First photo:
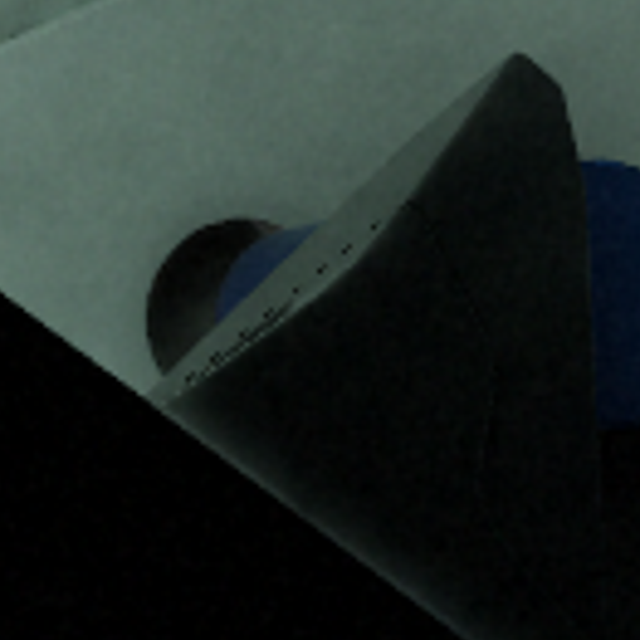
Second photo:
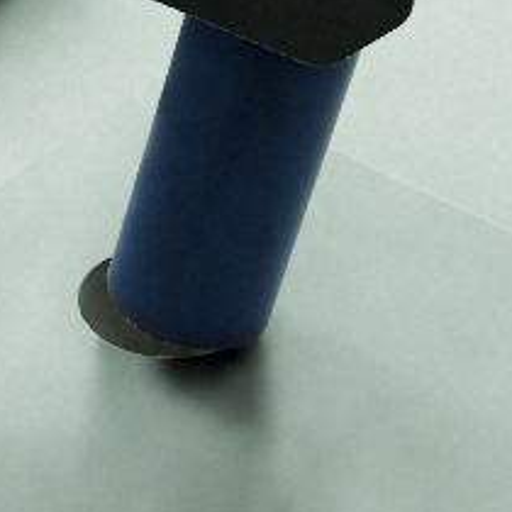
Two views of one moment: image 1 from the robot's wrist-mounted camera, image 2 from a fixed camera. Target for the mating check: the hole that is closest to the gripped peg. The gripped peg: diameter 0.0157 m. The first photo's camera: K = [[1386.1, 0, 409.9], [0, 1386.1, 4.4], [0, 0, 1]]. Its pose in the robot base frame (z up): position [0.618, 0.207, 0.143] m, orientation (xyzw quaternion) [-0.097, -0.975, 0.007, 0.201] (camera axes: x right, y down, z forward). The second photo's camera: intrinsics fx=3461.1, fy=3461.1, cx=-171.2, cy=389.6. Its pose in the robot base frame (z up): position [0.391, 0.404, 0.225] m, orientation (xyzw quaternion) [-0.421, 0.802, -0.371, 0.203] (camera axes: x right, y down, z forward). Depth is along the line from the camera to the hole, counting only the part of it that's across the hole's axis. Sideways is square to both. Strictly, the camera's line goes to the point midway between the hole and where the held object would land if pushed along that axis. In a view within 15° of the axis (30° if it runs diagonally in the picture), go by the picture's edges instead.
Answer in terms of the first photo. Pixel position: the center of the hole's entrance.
[239, 312]
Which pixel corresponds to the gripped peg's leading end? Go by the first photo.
[296, 318]
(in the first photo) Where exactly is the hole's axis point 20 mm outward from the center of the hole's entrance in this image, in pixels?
[311, 351]
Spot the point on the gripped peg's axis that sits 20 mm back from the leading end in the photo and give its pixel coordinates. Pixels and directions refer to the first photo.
[396, 309]
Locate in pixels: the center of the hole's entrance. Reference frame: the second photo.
[167, 300]
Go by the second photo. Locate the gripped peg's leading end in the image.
[187, 299]
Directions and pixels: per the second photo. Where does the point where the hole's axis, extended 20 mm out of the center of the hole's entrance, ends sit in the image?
[177, 129]
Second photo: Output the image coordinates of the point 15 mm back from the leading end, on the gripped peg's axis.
[227, 172]
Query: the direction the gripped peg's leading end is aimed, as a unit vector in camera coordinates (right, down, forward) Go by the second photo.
[-0.18, 0.75, 0.63]
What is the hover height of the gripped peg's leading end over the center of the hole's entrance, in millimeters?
3
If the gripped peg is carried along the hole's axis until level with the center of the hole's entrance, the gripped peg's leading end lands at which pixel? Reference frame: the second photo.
[185, 327]
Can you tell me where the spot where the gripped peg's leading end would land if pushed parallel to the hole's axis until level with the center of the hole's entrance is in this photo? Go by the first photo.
[285, 312]
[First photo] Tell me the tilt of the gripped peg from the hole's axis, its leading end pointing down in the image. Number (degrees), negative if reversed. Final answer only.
11.1
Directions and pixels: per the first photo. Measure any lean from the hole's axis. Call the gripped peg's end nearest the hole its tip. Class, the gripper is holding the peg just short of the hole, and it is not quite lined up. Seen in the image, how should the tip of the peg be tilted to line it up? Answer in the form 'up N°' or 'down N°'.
up 11.1°
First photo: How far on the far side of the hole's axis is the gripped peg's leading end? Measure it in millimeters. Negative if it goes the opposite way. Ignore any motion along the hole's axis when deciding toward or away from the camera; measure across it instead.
4
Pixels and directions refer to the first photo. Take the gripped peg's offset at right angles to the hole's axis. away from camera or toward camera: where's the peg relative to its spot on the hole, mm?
away from camera, 4 mm
